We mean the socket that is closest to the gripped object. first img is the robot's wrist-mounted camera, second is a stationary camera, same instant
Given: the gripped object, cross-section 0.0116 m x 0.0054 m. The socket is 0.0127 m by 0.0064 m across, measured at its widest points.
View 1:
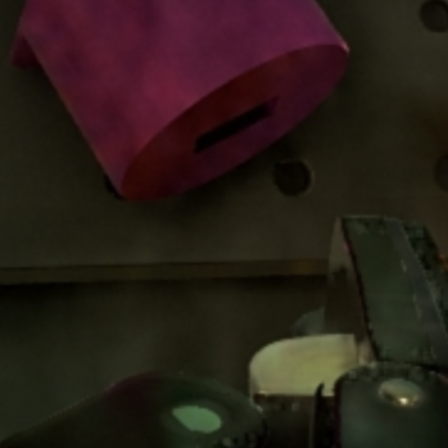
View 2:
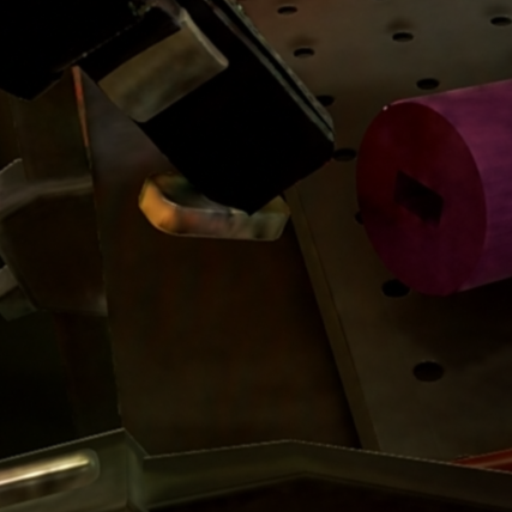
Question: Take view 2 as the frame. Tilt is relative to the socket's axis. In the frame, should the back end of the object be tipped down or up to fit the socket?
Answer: down
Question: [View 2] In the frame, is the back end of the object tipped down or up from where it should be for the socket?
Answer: up
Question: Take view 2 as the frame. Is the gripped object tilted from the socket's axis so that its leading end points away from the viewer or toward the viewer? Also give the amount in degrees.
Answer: away, 4°
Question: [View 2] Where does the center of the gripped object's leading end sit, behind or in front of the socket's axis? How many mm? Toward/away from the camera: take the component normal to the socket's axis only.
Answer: behind, 3.9 mm
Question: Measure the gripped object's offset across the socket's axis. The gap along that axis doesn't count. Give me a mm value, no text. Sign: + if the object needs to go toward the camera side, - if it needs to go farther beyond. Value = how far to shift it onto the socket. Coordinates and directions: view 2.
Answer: 3.9
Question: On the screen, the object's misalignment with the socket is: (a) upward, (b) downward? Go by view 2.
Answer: (a) upward
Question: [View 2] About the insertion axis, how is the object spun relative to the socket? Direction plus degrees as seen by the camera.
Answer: CW 8°
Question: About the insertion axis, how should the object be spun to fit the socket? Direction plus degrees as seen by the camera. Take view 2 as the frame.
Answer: CCW 8°
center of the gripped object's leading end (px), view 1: (315, 318)
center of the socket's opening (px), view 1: (235, 125)
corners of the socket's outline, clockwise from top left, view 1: (196, 137), (279, 94), (272, 114), (192, 156)
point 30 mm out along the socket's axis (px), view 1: (361, 319)
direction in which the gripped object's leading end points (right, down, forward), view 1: [-0.44, -0.70, 0.57]
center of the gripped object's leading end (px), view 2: (277, 211)
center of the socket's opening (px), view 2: (417, 199)
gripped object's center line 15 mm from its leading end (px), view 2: (204, 205)
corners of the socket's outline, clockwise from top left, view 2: (397, 168), (444, 197), (438, 230), (392, 200)
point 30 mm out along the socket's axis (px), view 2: (280, 231)
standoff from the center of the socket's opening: 27.2 mm
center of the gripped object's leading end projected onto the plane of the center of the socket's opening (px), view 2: (399, 183)
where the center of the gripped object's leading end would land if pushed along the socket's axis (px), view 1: (202, 140)
